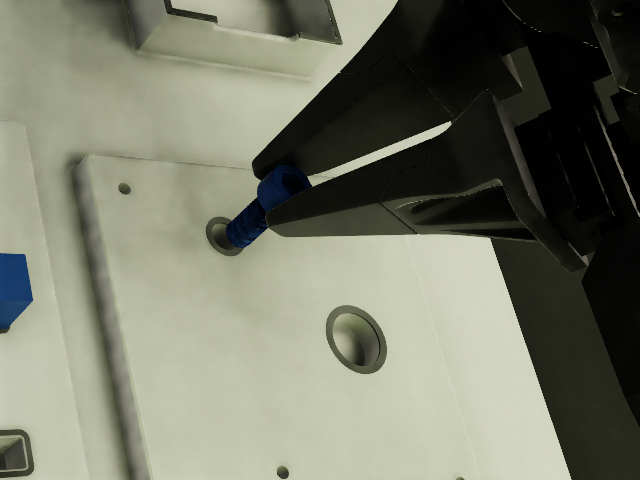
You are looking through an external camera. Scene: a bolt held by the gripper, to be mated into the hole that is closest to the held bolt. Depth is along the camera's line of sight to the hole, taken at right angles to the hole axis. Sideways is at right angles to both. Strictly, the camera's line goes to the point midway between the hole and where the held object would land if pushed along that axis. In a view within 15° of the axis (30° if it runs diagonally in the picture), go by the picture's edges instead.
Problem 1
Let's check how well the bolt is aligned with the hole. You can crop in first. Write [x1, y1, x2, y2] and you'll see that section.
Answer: [160, 150, 320, 310]
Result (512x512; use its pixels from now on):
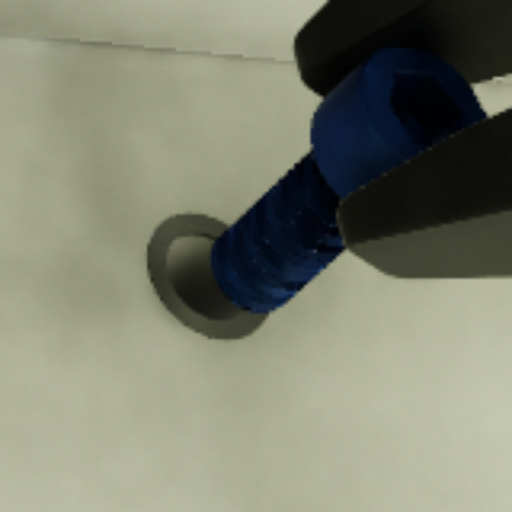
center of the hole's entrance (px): [209, 276]
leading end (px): [247, 275]
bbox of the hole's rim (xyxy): [166, 232, 251, 320]
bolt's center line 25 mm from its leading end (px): [403, 129]
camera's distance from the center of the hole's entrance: 35.3 cm
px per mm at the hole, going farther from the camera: 8.3
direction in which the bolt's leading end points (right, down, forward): [-0.56, 0.47, 0.68]
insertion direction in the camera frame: [-0.56, 0.46, 0.69]
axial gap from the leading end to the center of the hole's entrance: 9.1 mm
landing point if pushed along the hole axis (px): [194, 322]
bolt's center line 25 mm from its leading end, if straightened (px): [404, 134]
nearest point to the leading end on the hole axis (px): [262, 227]

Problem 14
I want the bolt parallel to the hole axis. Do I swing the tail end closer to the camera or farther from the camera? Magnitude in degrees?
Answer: closer, 1°

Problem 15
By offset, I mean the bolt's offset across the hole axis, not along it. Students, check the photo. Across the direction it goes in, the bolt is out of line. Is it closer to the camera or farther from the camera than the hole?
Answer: Closer

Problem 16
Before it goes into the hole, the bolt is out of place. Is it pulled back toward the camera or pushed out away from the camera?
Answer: Pulled back

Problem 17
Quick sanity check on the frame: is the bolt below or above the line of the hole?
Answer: Below

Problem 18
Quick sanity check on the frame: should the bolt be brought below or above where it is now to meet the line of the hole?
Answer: Above
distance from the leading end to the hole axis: 5.5 mm
